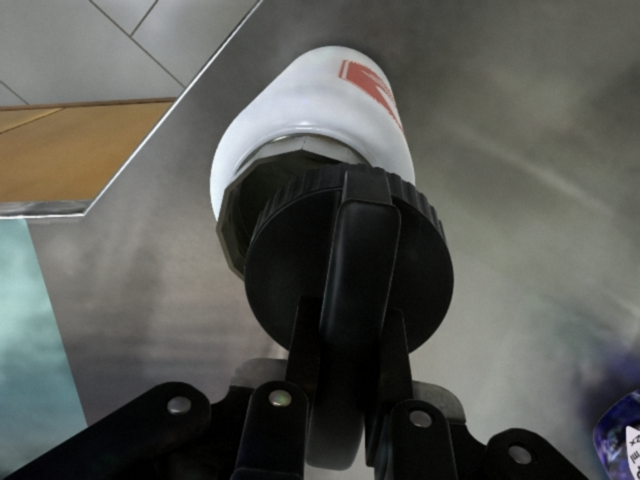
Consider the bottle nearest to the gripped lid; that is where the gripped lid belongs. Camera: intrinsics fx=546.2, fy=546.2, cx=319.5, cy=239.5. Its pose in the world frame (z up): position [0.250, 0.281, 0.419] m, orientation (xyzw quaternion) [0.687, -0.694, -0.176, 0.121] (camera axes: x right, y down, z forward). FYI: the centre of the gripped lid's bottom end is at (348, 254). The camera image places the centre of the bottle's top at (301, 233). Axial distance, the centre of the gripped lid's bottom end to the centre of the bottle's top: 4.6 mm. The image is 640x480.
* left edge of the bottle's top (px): (216, 220)
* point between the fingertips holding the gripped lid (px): (345, 333)
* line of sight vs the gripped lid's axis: 27°
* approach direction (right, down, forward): [0.07, -0.41, 0.91]
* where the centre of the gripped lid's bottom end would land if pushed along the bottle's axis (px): (349, 249)
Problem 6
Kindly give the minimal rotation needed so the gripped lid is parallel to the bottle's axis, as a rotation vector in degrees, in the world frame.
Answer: [-1, 1, 0]
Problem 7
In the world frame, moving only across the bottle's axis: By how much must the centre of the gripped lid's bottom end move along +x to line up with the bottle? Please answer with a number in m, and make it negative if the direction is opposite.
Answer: 0.0061
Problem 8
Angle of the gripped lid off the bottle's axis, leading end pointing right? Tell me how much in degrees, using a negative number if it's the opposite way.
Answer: -1
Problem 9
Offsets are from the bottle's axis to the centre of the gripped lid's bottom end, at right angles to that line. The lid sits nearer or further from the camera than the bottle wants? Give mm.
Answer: Further, 3.3 mm.
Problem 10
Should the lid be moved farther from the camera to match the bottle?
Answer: No
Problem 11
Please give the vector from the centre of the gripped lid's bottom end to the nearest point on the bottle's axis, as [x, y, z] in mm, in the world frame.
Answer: [6.1, 17.4, 0.0]
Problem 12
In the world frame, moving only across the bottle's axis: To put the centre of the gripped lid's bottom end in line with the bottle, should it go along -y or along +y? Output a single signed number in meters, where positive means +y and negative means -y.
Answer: 0.0174
